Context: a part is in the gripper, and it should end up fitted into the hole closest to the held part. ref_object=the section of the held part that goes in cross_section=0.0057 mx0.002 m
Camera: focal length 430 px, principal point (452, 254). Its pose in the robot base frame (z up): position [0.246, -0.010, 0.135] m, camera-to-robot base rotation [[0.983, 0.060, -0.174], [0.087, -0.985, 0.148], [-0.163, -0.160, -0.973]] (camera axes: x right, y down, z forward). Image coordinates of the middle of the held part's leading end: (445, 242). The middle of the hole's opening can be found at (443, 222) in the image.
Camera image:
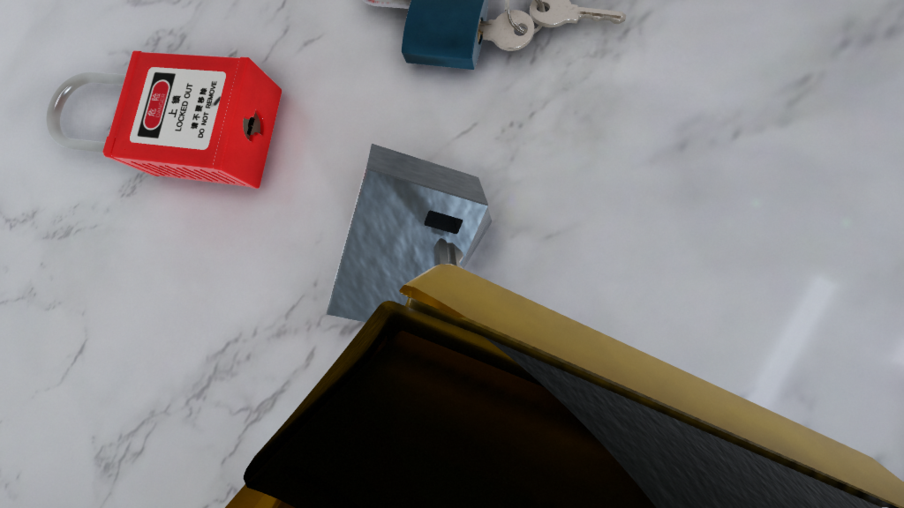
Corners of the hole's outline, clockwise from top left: (429, 209), (463, 219), (457, 234), (423, 225)
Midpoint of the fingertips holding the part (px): (472, 355)
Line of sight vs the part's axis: 32°
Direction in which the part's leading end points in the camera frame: [-0.08, -0.55, 0.83]
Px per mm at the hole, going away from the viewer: 4.4
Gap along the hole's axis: 2.0 mm
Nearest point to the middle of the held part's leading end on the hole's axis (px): (444, 227)
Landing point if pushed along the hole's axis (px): (445, 237)
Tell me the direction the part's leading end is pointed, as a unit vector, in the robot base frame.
[-0.26, 0.65, -0.71]
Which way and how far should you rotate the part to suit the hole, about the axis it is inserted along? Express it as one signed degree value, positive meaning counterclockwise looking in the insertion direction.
+7°
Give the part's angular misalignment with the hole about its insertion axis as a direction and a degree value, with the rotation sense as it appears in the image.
clockwise 7 deg
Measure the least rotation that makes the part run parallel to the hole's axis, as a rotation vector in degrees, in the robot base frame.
[0, 0, 0]
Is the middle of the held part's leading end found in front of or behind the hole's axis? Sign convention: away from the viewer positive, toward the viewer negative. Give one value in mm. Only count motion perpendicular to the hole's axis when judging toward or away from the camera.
+3.6
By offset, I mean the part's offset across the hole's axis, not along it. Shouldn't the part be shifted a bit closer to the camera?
Yes
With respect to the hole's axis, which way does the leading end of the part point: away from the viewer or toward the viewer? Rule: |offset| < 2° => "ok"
ok
